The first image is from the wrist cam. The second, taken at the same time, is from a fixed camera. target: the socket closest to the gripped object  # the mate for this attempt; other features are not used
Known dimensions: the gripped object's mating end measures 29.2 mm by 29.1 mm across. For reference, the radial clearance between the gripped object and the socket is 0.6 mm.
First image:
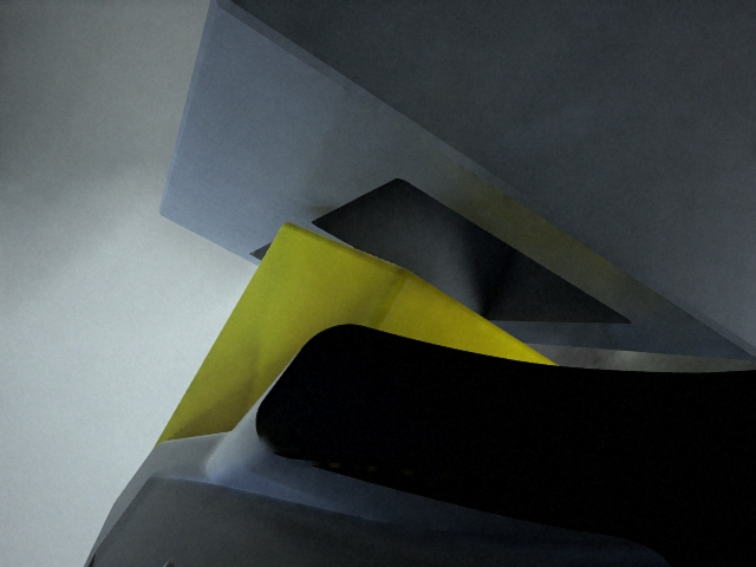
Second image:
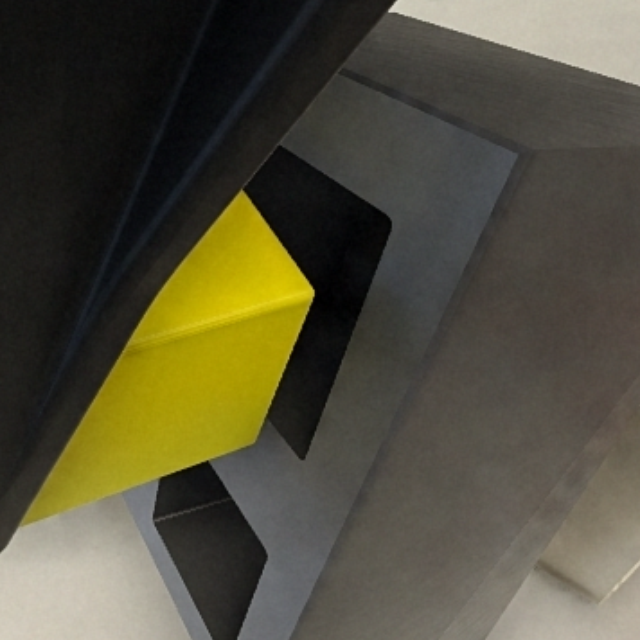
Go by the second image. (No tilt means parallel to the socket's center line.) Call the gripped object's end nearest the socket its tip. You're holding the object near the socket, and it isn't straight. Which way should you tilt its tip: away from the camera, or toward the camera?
away

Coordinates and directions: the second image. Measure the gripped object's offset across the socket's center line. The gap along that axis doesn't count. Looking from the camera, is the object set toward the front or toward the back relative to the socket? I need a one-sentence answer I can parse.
It is set toward the back.

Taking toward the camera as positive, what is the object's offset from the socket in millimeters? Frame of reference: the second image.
-1.5 mm

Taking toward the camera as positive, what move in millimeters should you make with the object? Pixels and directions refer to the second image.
1.5 mm

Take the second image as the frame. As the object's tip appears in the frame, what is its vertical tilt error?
Tip tilted up

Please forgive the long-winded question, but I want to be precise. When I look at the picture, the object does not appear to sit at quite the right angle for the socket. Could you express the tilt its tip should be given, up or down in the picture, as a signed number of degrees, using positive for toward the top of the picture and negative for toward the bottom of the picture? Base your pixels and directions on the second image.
-8°

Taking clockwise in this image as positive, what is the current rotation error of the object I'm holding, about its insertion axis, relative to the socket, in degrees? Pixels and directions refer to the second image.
+15°

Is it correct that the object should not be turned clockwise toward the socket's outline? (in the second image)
Yes

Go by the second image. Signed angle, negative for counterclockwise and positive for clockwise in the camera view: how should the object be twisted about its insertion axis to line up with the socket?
-15°
